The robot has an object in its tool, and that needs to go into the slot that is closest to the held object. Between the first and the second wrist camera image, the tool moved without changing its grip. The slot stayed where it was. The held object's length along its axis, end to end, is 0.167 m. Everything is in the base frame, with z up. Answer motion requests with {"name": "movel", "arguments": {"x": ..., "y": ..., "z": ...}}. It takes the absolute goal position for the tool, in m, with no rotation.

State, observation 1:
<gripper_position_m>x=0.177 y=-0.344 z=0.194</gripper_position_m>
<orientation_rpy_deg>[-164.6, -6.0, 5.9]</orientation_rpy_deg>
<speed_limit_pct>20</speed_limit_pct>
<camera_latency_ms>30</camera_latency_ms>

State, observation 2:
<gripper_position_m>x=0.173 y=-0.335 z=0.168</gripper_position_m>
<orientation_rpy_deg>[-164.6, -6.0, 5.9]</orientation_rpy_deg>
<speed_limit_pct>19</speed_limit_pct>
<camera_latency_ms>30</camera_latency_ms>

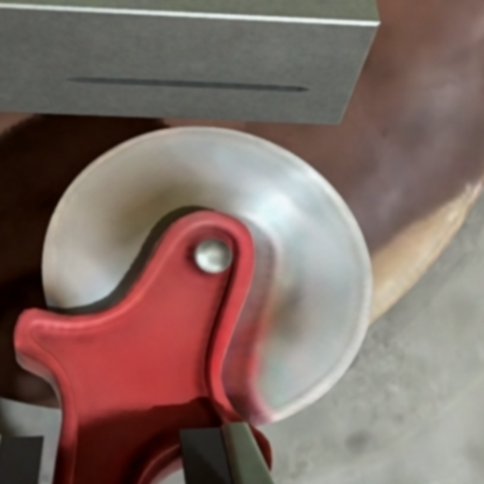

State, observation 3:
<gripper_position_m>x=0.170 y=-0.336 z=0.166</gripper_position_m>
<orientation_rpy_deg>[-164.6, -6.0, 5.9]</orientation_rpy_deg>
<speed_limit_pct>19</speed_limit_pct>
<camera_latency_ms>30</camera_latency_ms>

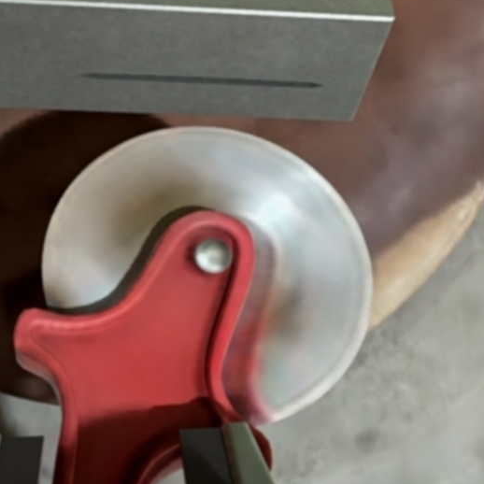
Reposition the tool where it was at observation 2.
{"name": "movel", "arguments": {"x": 0.173, "y": -0.335, "z": 0.168}}
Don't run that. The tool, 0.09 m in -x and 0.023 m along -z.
{"name": "movel", "arguments": {"x": 0.080, "y": -0.336, "z": 0.143}}
